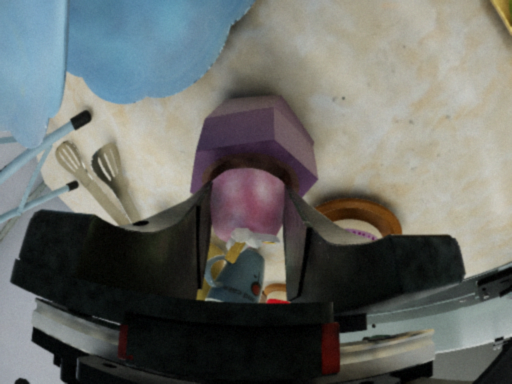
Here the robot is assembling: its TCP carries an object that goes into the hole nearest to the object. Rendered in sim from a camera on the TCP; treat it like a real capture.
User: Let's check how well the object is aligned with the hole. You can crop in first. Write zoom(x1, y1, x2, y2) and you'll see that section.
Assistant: zoom(150, 110, 340, 300)
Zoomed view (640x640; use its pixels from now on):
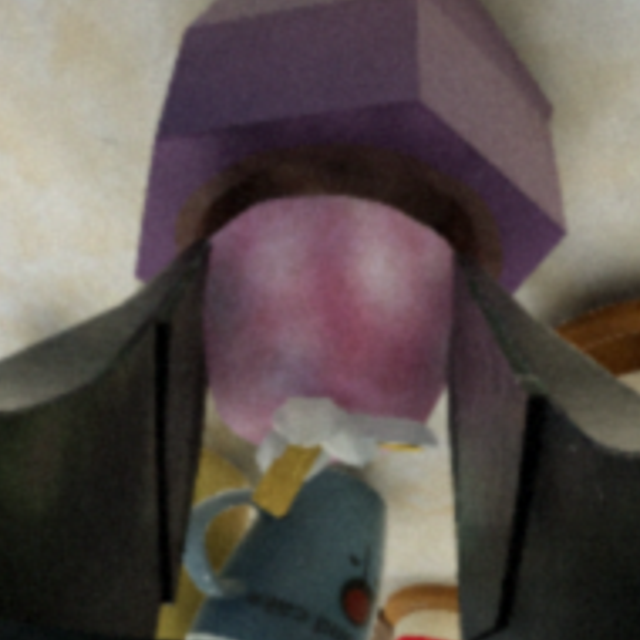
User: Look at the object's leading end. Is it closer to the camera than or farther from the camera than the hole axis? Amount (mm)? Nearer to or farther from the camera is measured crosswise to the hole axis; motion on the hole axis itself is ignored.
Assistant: 0 mm
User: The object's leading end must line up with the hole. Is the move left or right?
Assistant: Right
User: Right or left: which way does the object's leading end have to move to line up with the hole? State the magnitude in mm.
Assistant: Right, 1 mm
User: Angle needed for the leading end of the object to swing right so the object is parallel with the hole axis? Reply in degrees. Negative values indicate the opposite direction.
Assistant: 0
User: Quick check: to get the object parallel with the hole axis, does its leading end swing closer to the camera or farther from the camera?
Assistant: Closer
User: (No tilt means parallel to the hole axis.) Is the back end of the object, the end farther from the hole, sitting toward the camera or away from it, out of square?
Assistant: Toward the camera
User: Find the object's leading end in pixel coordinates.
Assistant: (331,280)
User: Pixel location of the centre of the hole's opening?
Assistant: (337,258)
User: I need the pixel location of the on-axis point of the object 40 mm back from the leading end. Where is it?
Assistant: (318,463)
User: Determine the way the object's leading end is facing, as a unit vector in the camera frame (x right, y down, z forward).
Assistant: [0.04, -0.80, 0.60]
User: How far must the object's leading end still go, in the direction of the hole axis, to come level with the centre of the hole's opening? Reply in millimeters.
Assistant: 6 mm
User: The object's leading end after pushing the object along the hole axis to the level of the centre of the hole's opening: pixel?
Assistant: (332,256)
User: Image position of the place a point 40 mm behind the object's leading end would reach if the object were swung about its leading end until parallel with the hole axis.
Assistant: (319,468)
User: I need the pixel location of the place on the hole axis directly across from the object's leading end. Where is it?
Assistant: (336,282)
